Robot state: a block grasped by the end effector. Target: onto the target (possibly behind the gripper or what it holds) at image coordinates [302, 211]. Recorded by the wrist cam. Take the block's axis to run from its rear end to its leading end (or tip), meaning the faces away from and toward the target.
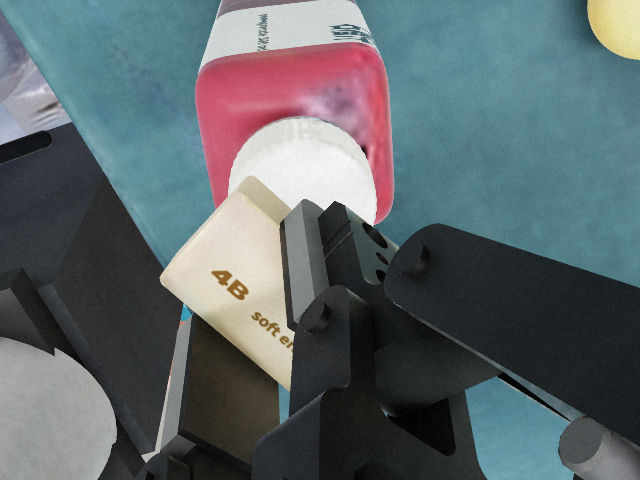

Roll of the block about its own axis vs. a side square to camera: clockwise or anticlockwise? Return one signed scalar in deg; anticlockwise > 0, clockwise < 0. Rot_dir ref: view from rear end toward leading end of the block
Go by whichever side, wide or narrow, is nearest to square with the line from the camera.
-25
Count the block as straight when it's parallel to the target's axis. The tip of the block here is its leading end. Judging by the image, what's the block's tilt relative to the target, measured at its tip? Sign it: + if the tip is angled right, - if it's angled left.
9°
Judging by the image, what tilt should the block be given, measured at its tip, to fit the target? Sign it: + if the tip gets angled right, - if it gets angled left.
-9°
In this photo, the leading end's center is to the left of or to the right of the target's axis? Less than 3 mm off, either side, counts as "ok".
Left
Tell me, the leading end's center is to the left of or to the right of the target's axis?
Left
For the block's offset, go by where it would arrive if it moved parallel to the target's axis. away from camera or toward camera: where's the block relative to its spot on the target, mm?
toward camera, 2 mm
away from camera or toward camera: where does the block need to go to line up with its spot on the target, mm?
away from camera, 2 mm
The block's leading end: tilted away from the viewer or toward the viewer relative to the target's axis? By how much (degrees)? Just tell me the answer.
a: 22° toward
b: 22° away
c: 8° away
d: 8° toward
c
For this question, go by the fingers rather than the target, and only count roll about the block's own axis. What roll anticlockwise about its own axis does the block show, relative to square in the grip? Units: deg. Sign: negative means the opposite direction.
-1
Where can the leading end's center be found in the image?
(285, 281)
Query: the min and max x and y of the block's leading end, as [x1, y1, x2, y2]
[171, 172, 400, 379]
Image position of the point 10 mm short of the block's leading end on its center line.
(278, 302)
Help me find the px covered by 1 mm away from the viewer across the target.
3.4
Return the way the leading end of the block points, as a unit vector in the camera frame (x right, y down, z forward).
[0.10, -0.37, 0.92]
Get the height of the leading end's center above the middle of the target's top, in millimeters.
37
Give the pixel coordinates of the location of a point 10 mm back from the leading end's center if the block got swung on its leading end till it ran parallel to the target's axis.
(286, 307)
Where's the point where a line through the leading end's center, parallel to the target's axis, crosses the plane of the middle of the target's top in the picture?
(284, 205)
